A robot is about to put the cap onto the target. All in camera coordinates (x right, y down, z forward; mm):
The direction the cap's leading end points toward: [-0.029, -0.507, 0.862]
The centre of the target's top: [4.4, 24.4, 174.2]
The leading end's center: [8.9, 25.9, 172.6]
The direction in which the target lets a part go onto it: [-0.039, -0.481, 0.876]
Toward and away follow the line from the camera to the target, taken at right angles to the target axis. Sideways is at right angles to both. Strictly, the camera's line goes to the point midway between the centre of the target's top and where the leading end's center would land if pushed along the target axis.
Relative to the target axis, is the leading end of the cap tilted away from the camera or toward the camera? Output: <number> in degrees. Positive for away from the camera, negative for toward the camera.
-1.6
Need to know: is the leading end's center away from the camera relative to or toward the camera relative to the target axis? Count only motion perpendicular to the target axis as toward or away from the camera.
away
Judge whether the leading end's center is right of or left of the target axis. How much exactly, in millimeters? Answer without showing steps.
right, 4.3 mm
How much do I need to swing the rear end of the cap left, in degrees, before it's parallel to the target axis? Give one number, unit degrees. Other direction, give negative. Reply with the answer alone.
-0.8
